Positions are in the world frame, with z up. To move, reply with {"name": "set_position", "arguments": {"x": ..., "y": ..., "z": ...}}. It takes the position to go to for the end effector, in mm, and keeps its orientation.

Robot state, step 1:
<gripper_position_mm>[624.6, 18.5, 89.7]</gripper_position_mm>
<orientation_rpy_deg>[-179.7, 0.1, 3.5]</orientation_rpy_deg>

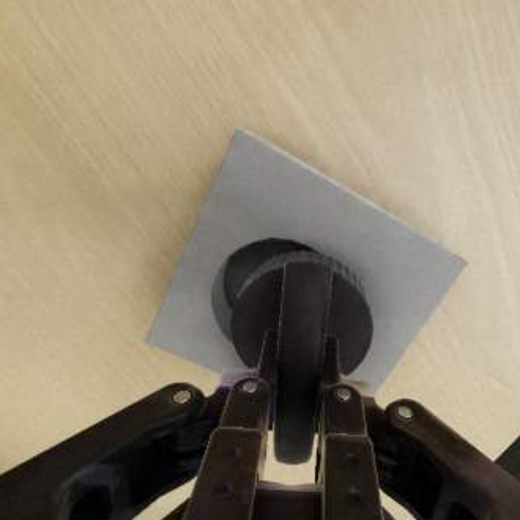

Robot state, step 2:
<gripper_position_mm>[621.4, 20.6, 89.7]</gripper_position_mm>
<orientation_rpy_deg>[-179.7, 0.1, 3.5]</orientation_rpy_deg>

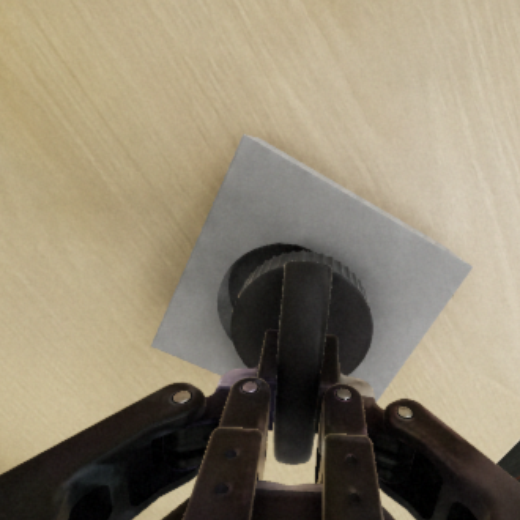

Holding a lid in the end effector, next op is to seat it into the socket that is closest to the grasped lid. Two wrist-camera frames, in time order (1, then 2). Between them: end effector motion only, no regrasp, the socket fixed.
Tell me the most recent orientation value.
[-179.7, 0.1, 3.5]

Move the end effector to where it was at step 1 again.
{"name": "set_position", "arguments": {"x": 624.6, "y": 18.5, "z": 89.7}}
